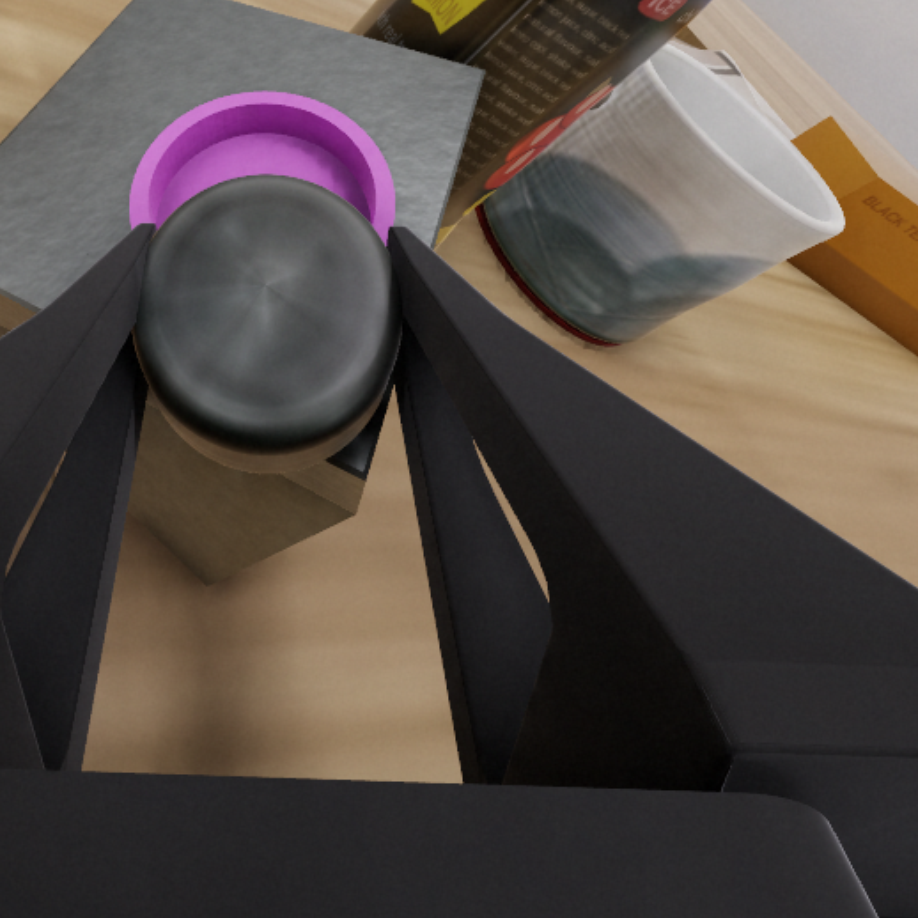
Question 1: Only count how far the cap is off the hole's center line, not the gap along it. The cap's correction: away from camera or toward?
Away from the camera.

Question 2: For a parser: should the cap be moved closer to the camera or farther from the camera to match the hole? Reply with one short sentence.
It should be moved farther from the camera.

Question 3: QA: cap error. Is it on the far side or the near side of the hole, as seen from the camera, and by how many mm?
Near side, 29 mm

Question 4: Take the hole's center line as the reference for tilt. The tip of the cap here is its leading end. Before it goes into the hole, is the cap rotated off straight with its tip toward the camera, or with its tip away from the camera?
It's rotated with its tip away from the camera.

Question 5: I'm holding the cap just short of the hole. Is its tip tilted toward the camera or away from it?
Away from the camera.

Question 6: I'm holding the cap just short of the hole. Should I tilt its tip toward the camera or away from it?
Toward the camera.
